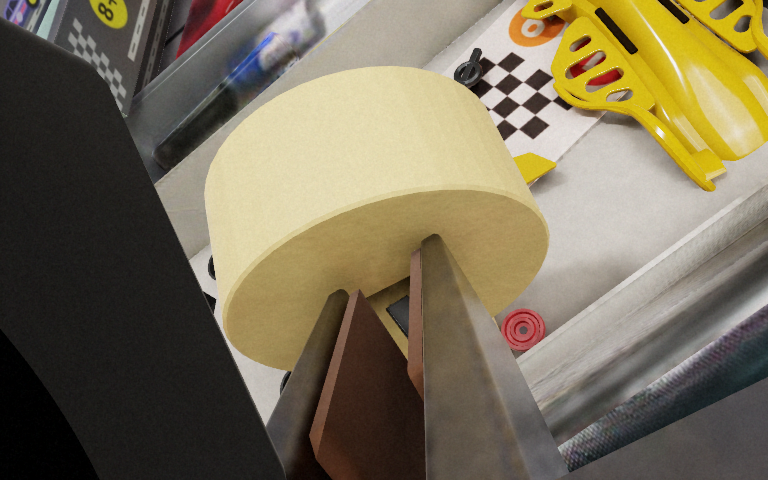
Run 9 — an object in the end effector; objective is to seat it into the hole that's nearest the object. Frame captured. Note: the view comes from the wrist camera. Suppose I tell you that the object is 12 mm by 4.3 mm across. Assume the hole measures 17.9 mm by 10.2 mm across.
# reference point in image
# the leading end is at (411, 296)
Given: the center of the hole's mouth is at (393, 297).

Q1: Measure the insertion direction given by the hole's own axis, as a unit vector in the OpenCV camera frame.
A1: [-0.27, -0.80, 0.54]
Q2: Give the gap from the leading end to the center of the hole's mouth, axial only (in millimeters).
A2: 3.1 mm
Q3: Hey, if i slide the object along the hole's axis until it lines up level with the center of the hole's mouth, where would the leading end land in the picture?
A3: (406, 283)
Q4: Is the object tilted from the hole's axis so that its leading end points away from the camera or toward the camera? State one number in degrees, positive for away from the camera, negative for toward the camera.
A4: -8.6
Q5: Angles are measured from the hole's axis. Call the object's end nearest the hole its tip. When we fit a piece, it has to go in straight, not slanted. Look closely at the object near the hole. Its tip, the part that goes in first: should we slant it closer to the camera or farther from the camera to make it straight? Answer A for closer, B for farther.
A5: B
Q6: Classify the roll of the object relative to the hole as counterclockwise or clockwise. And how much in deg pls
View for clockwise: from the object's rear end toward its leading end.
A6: clockwise, 24.8 degrees
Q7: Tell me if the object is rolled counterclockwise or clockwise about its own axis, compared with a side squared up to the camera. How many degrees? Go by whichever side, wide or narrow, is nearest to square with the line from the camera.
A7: clockwise, 11.3 degrees
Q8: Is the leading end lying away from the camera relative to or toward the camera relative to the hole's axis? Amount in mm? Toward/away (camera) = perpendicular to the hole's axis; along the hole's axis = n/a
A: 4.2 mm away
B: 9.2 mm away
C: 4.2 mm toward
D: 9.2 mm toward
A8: C
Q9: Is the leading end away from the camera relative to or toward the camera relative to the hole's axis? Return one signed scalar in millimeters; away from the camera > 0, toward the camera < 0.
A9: -4.2
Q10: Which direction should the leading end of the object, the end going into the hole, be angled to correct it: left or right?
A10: right
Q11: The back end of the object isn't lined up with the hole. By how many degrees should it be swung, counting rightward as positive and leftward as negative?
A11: -6.4°
